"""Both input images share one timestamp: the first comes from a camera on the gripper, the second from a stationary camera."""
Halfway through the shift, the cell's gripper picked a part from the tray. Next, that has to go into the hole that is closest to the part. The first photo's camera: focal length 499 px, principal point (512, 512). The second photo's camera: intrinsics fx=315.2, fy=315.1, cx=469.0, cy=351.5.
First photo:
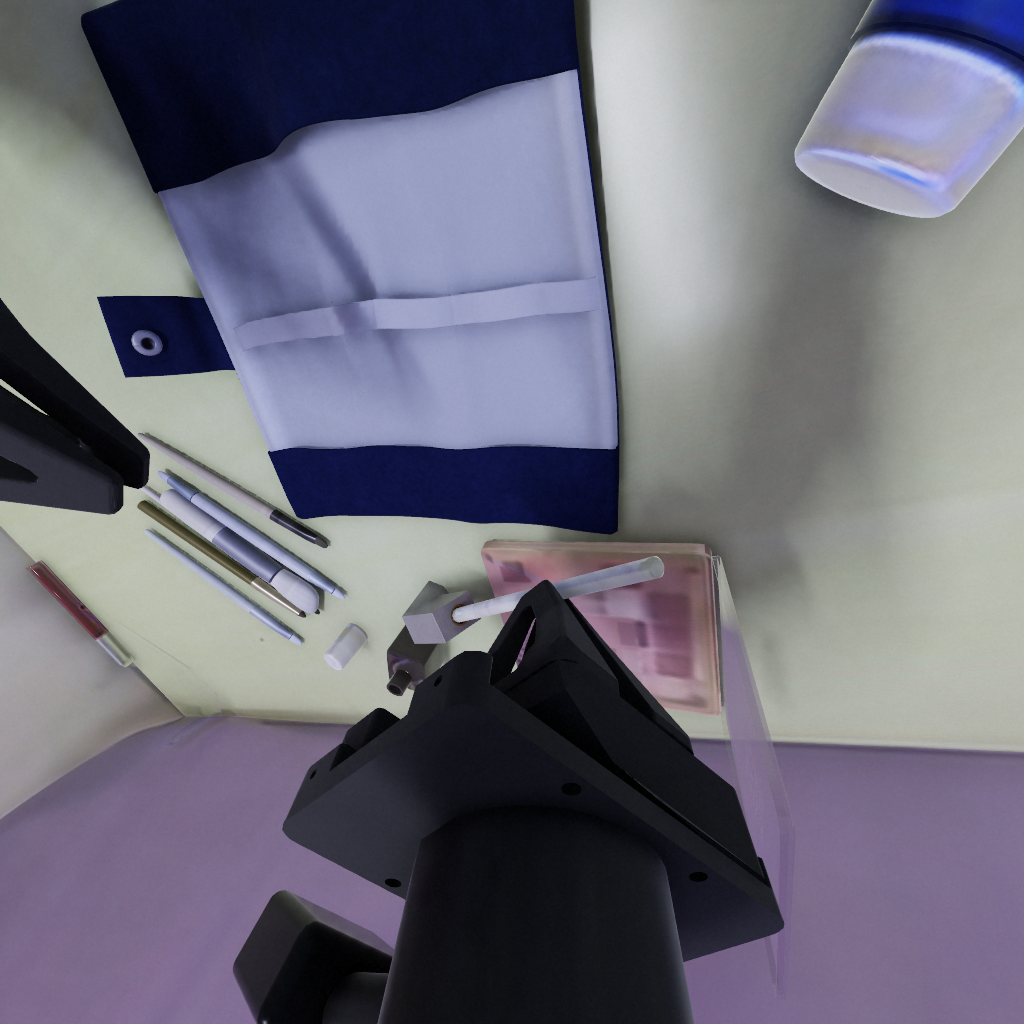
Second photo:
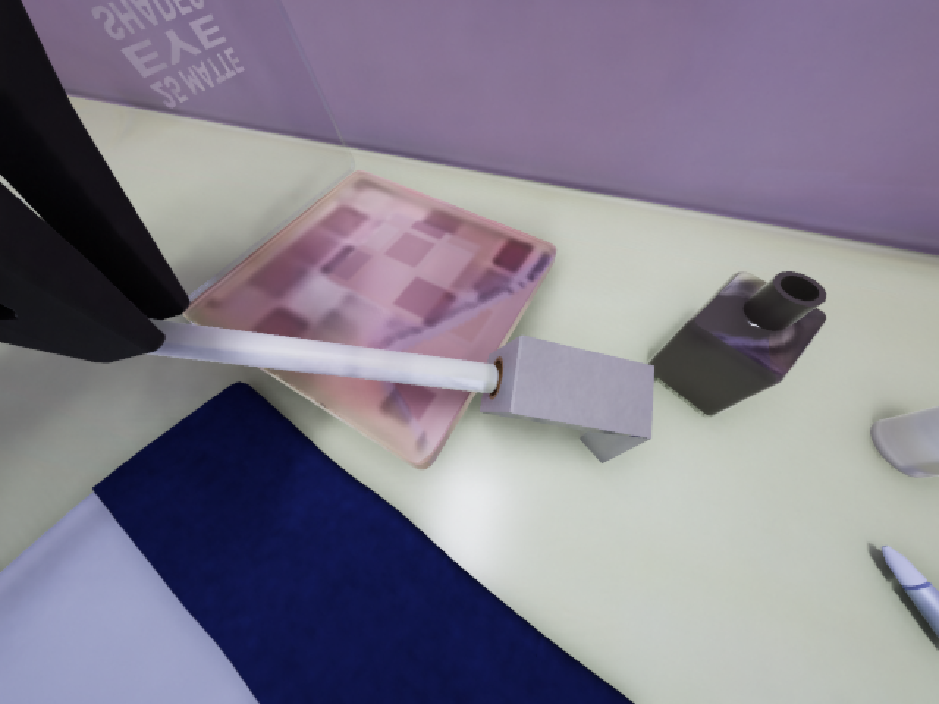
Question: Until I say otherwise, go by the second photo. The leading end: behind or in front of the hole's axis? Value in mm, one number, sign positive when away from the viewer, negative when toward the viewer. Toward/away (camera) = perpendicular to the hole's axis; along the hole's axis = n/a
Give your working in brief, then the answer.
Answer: The second photo: leading end at (495, 379), hole at (495, 378)
The first photo: leading end at (457, 615), hole at (460, 614)
Let g be the gap along the axis, d the offset away from the second photo's camera, and s the offset downward in the second photo
s ≈ 0.3 mm
In the second photo it looks -0.1 mm out along the axis: 0.96 g + 0.28 d = -0.1
In the first photo it looks -1.3 mm out along the axis: 0.52 g + 0.82 d - 0.22 s = -1.3
Solving: g = 0.4 mm, d = -1.8 mm
So: -1.8
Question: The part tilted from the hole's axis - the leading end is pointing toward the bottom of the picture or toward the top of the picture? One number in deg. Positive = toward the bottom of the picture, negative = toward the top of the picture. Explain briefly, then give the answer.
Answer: Leading end at (495, 379)
50 mm back along its center line: (278, 352)
If it were straight, that would be at (281, 336)
The difference has a component of 16.6 px toward the bottom of the picture
At about 4.56 px/mm, that's 16.6 / 4.56 = 3.6 mm
Its tail end leans asin(3.6 / 50) = 4° that way, so its leading end points toward the top of the picture
So: -4
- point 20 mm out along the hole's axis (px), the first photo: (481, 612)
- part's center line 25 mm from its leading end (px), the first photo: (483, 609)
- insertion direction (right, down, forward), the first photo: [-0.61, 0.21, 0.77]
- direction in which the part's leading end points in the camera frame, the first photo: [-0.58, 0.28, 0.77]
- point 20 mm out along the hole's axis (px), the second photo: (418, 362)
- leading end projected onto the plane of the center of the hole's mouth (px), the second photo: (497, 379)
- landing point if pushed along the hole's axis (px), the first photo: (457, 615)
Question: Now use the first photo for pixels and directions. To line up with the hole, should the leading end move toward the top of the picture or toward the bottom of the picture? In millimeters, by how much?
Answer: 0.2 mm up
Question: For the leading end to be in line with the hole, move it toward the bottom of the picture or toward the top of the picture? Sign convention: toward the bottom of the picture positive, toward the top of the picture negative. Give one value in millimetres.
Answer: -0.2
